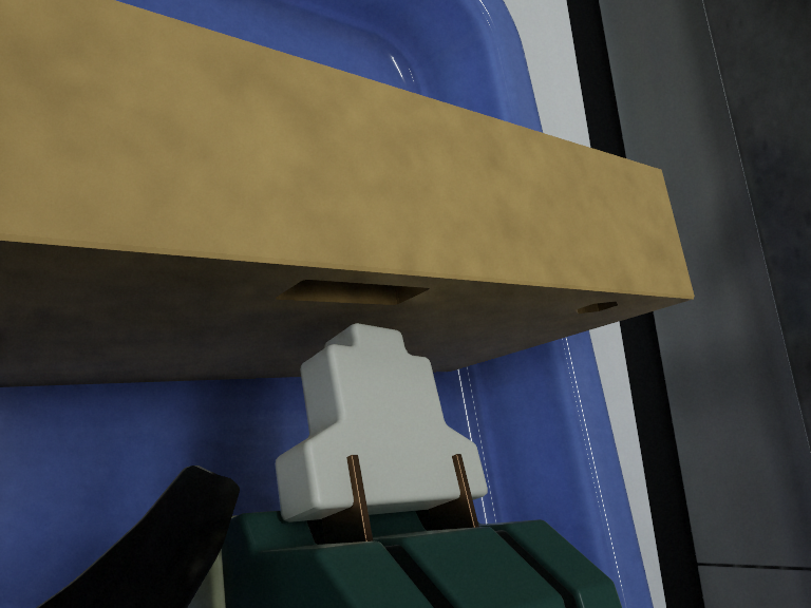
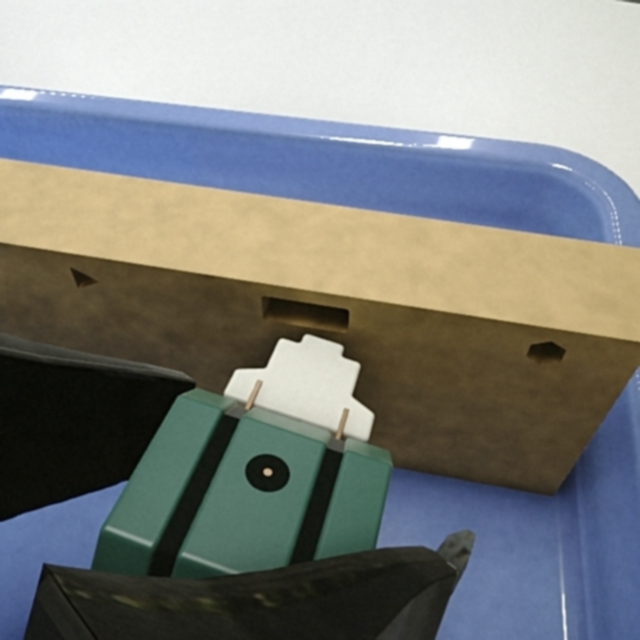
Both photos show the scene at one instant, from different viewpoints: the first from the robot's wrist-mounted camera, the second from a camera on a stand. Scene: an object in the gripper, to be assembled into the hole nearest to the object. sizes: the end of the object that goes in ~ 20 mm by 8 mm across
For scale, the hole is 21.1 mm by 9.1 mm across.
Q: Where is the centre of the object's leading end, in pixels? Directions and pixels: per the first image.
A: [362, 336]

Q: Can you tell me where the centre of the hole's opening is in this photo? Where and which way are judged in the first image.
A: [355, 293]

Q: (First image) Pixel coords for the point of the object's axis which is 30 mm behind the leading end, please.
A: [401, 538]

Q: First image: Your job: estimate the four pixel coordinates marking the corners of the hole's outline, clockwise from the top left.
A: [273, 299], [303, 279], [431, 288], [396, 305]

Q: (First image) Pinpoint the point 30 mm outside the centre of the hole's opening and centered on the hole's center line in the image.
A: [381, 512]

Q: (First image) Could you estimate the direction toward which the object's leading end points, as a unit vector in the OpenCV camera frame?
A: [-0.20, -0.88, 0.43]

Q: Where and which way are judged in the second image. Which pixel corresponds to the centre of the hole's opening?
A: [305, 314]

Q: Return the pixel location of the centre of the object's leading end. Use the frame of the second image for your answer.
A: [321, 350]

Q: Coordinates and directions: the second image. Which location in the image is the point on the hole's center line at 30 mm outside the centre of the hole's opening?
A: [275, 422]

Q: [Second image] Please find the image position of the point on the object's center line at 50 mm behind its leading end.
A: [256, 523]

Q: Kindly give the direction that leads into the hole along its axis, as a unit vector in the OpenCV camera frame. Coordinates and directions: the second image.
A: [0.19, -0.76, 0.62]

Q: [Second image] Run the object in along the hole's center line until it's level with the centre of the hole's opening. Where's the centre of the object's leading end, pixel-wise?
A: [325, 335]

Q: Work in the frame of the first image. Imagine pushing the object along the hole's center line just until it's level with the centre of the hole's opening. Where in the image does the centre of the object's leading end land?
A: [359, 307]

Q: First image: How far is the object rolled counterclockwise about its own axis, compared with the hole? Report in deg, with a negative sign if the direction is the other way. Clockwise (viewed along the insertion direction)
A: -7.8

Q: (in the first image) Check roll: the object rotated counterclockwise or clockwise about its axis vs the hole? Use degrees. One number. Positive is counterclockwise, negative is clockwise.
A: -7.8

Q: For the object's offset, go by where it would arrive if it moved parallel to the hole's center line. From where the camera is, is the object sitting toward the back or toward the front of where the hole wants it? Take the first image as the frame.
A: back

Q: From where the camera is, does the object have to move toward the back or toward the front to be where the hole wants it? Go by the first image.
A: front

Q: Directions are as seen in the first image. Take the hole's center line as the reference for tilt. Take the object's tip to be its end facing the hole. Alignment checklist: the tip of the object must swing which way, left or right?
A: right

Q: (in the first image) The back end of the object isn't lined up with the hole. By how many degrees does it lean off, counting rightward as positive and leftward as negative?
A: +3.6°

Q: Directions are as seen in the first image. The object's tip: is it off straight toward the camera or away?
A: Away, by 11.6°.

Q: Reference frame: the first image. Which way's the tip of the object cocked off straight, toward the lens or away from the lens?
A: Away
